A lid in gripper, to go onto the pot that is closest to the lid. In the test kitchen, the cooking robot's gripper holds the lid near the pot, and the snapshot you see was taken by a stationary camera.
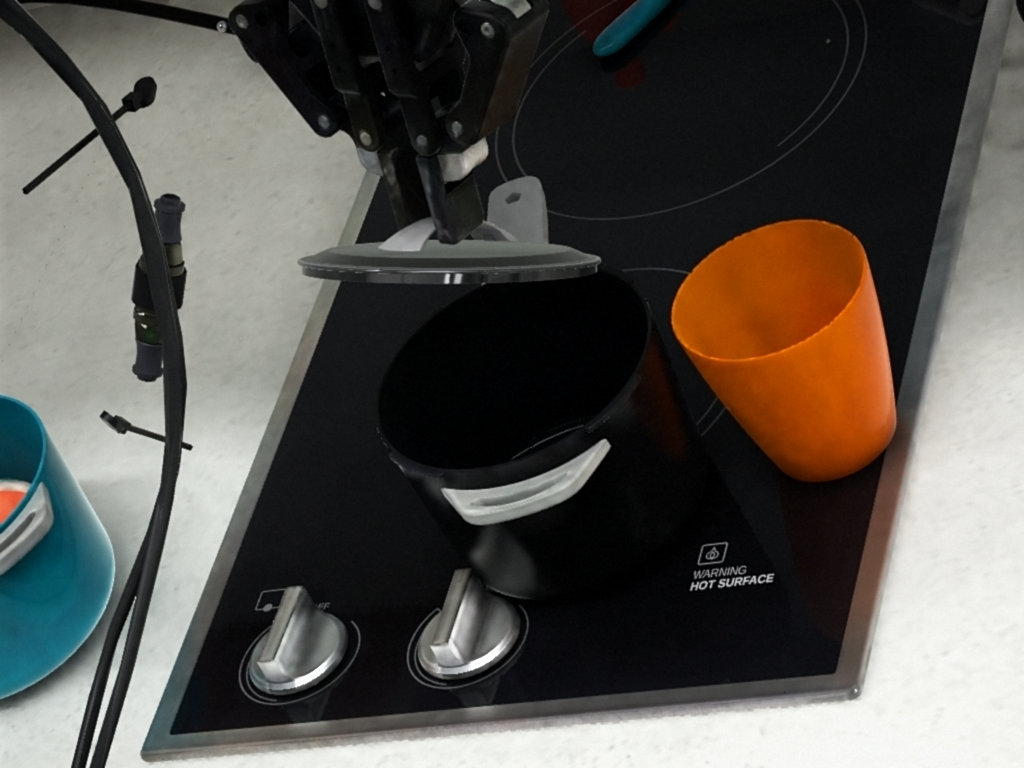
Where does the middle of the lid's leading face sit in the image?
(449, 271)
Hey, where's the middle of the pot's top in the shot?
(511, 365)
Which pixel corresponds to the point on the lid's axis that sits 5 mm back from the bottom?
(449, 258)
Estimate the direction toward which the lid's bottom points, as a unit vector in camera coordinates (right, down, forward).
[0.00, 0.99, 0.11]
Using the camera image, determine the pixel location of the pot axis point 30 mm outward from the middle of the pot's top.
(482, 308)
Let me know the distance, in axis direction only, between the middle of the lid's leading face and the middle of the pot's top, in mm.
54.5
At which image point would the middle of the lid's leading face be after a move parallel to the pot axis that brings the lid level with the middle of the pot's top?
(503, 376)
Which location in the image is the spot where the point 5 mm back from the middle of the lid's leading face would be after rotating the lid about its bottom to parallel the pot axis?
(444, 262)
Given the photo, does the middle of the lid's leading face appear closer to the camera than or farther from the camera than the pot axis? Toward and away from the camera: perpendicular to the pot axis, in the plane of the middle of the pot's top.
closer
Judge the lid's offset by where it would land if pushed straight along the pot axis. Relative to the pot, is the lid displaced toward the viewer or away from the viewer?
Toward the viewer
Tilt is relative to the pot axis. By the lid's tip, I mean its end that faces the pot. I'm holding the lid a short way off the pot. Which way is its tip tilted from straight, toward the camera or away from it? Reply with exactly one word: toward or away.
toward
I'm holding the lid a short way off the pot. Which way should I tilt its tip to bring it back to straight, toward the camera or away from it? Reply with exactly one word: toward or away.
away
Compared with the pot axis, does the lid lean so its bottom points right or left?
left
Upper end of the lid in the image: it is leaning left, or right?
right
